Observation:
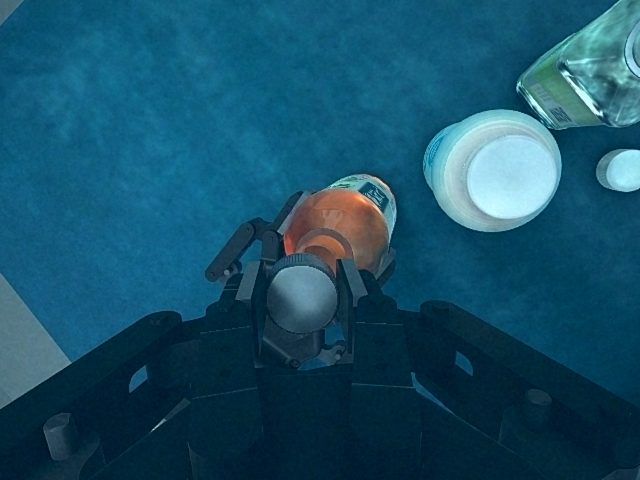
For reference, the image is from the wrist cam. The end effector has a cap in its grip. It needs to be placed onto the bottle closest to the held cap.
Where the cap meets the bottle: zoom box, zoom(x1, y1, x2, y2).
zoom(230, 200, 370, 340)
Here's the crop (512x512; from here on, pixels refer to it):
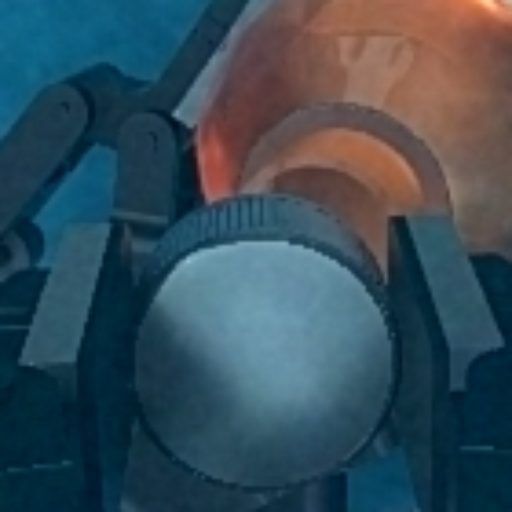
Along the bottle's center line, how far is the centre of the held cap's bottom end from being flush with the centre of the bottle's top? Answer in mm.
29 mm
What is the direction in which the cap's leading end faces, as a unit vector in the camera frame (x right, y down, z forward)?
[-0.06, -0.19, 0.98]
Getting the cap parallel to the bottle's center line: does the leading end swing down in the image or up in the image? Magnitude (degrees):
Up, 3°
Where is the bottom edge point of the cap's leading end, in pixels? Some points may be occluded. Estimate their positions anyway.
x=263, y=437
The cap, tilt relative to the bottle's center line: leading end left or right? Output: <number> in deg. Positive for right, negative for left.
-15
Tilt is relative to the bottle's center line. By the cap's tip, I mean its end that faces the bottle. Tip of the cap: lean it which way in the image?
Right
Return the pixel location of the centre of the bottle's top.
x=316, y=244
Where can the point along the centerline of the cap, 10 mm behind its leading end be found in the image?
x=262, y=344
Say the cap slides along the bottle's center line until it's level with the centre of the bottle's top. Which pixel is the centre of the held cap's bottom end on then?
x=316, y=244
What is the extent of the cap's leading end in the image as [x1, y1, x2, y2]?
[133, 191, 389, 437]
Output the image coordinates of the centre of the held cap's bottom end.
x=261, y=316
